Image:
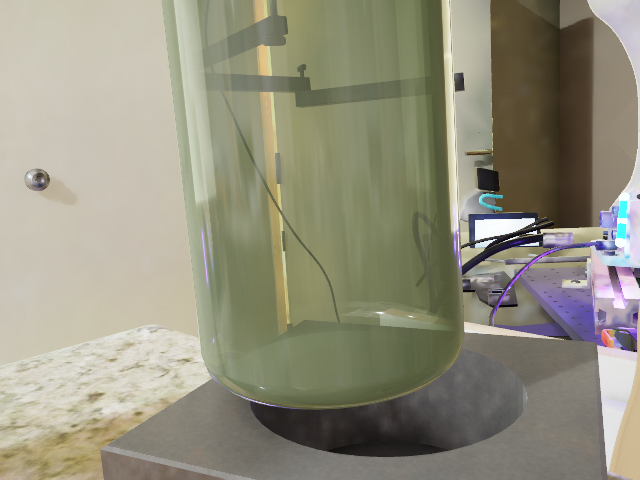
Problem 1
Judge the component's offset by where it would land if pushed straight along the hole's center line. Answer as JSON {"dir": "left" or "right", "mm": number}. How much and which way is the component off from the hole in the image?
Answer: {"dir": "left", "mm": 13}
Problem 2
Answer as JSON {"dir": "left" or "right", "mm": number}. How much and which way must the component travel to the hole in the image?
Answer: {"dir": "right", "mm": 13}
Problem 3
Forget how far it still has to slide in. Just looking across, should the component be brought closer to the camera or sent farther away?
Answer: closer
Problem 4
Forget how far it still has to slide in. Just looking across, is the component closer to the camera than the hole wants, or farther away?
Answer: farther away
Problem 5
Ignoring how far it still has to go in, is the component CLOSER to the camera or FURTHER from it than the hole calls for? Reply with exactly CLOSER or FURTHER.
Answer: FURTHER
